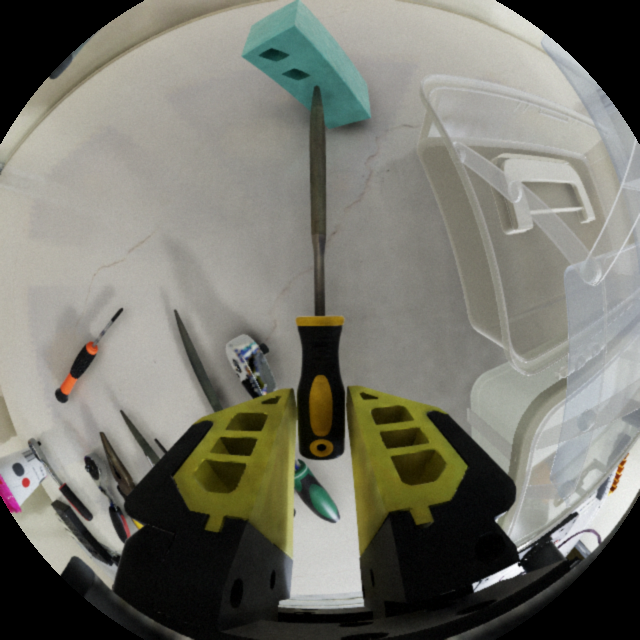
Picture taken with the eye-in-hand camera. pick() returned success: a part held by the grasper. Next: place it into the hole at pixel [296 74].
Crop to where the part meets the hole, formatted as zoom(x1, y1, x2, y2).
zoom(260, 20, 380, 140)
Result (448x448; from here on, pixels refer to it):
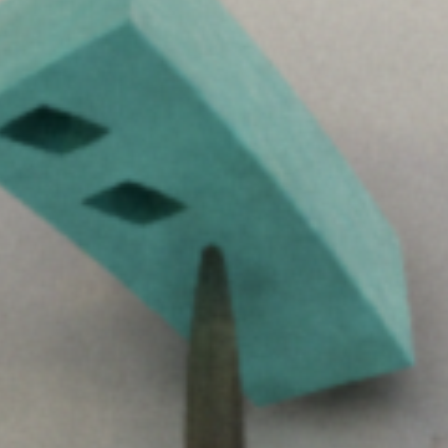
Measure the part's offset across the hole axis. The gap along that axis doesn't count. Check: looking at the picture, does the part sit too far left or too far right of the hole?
Too far right
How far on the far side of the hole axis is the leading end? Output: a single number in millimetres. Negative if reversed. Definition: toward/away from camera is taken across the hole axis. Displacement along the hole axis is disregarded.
6.2
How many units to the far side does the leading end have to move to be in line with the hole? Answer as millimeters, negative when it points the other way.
-6.2
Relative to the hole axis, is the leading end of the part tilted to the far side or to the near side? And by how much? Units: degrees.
4 degrees to the far side
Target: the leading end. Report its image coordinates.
(212, 247)
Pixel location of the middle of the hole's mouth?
(135, 203)
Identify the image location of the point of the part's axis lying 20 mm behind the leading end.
(212, 336)
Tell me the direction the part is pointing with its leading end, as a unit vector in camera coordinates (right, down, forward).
[-0.01, -1.00, -0.03]
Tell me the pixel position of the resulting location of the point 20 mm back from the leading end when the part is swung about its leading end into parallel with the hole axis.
(210, 344)
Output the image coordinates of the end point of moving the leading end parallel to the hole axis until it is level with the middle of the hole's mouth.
(212, 235)
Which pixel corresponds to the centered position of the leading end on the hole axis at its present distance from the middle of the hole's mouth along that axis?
(134, 215)
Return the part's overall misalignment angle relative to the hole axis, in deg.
4
